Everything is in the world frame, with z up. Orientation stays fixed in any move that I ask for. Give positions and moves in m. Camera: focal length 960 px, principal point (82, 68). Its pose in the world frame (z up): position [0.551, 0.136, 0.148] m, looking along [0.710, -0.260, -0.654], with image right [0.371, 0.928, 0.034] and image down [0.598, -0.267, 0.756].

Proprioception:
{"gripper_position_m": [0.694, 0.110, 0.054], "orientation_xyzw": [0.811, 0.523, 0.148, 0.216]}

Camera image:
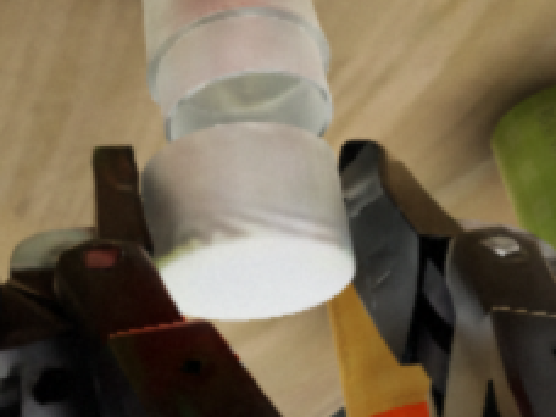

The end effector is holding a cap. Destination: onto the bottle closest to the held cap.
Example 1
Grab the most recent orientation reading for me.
[0.811, 0.523, 0.148, 0.216]

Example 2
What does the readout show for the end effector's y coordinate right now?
0.110
